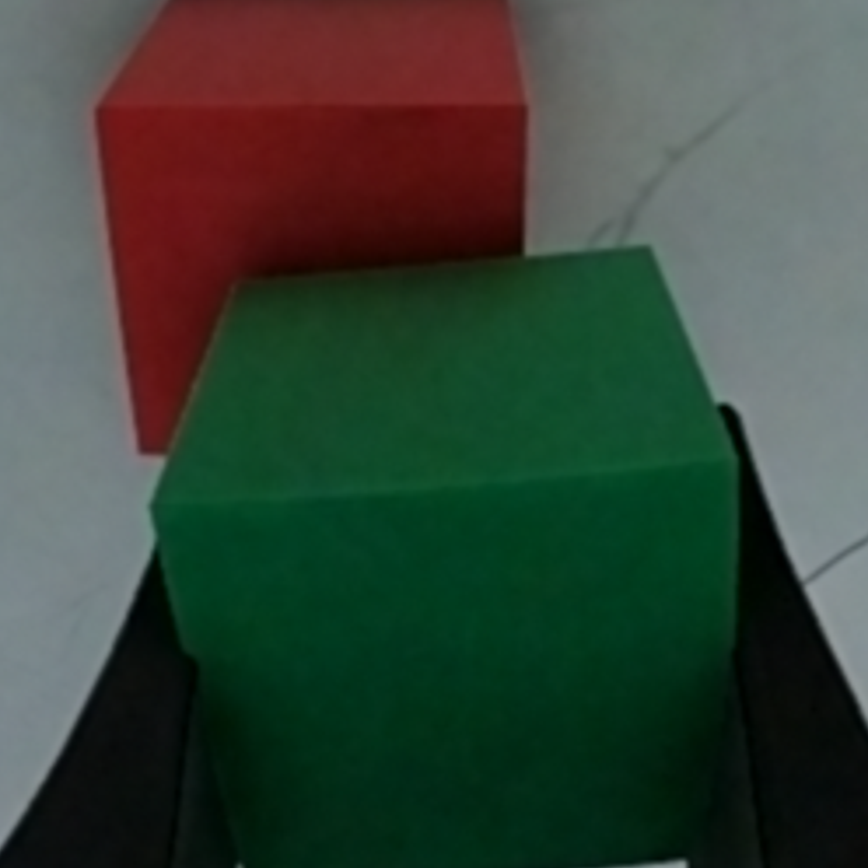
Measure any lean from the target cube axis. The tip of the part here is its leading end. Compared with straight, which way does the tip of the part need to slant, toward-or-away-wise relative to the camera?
Toward the camera
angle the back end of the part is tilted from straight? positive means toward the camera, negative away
+6°
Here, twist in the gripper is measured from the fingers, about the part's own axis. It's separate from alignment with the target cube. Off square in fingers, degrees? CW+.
-5°
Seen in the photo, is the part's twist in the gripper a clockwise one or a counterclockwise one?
It's a counterclockwise twist.
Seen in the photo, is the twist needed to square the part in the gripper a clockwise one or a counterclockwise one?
It's a clockwise twist.
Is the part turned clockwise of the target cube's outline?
No.
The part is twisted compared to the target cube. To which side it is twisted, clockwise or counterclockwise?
Counterclockwise
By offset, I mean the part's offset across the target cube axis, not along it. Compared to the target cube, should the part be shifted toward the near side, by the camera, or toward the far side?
Toward the near side, 17.6 mm.
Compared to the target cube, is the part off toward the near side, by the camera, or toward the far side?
Toward the far side, 17.6 mm.
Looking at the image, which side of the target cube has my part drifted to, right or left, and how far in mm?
Right, 18.9 mm
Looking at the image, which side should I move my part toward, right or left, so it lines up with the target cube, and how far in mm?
Left, 18.9 mm
